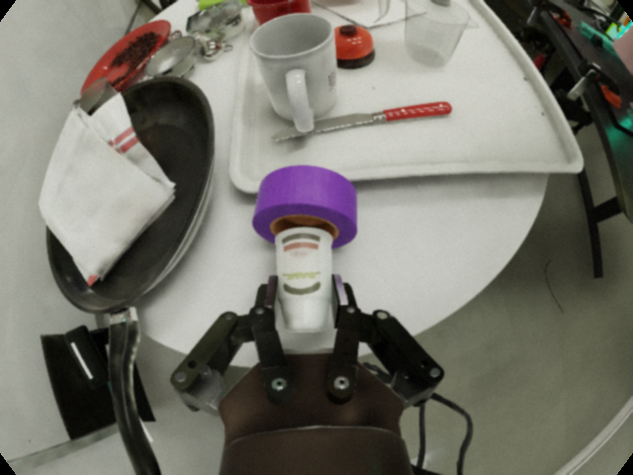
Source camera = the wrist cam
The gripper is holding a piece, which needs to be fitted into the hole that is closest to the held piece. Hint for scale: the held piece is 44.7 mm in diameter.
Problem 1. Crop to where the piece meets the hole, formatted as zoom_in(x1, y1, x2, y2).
zoom_in(190, 180, 390, 380)
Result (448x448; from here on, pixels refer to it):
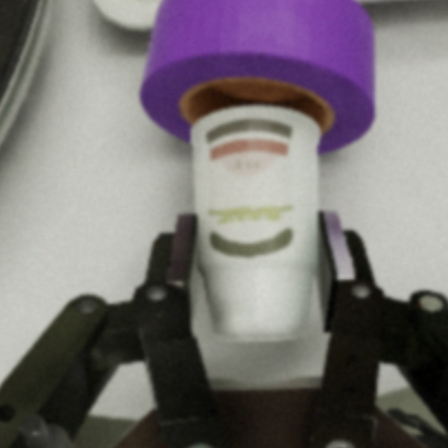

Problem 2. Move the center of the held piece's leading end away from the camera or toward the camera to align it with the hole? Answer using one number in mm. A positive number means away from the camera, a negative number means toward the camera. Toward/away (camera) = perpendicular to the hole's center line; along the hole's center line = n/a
-5.0

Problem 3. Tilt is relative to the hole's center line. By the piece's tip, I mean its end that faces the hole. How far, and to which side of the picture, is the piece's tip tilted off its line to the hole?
5.8° to the left

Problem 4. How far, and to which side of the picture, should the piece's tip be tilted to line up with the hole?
5.8° to the right
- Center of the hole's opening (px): [256, 115]
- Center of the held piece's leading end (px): [255, 132]
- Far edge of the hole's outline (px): [253, 142]
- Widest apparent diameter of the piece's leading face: 129 px
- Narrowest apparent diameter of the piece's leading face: 51 px
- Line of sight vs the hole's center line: 64.7°
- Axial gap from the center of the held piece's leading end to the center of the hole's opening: 4.1 mm
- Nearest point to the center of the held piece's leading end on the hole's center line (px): [255, 126]
